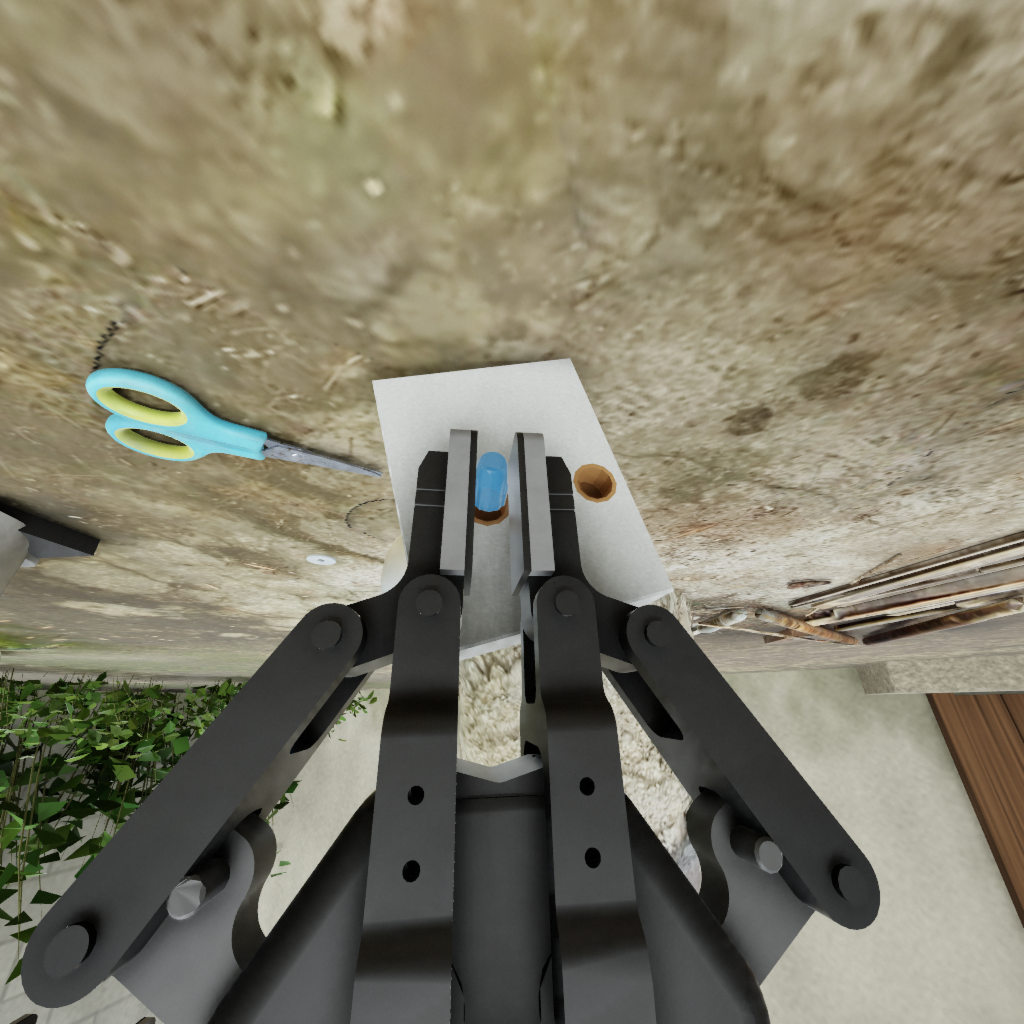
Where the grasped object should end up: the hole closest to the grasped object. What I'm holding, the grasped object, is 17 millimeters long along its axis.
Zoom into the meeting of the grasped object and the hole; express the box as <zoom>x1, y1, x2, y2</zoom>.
<zoom>450, 430, 550, 530</zoom>
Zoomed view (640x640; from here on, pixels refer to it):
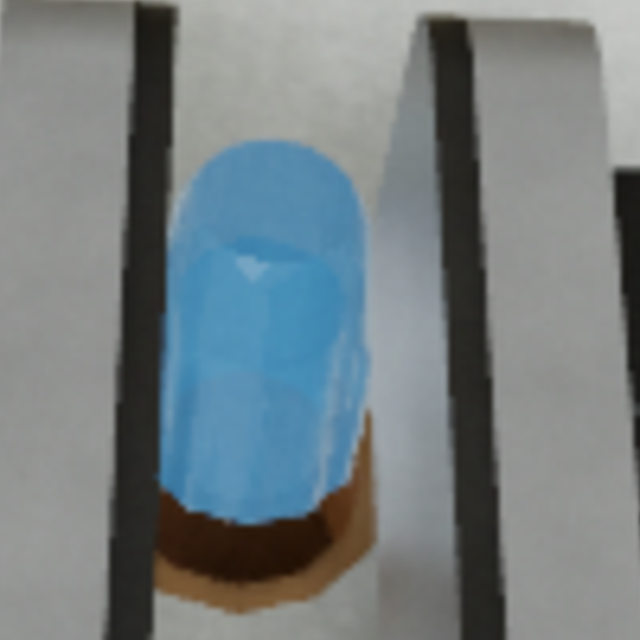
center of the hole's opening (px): (238, 472)
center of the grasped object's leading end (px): (245, 434)
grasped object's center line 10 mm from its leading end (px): (262, 303)
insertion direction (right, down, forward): [-0.14, 0.43, 0.89]
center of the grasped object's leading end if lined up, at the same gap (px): (243, 445)
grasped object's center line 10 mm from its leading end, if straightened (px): (264, 332)
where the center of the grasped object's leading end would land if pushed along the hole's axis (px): (240, 461)

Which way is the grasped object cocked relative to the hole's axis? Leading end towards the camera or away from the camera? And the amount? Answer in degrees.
9 degrees towards

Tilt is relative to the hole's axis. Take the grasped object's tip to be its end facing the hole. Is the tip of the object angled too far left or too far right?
Too far right
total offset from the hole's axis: 0.6 mm
